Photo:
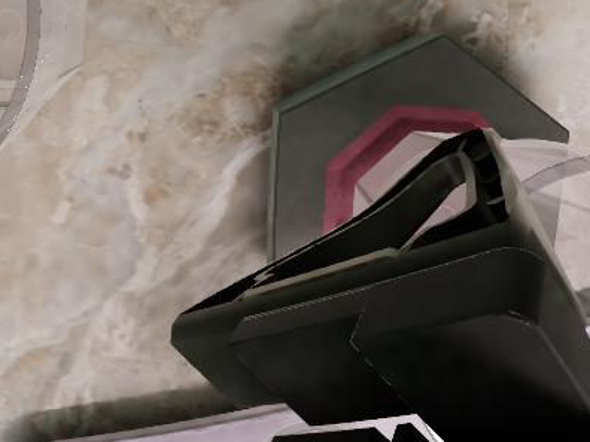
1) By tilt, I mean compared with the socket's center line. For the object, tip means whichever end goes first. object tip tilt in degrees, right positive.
-4
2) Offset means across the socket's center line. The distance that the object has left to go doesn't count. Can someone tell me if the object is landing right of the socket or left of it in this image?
It's landing right of it.
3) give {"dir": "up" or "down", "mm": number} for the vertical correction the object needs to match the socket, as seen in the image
{"dir": "up", "mm": 2.1}
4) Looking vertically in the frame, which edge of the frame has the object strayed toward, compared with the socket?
The bottom edge
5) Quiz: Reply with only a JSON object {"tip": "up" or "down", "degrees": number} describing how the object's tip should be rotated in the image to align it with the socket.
{"tip": "down", "degrees": 2}
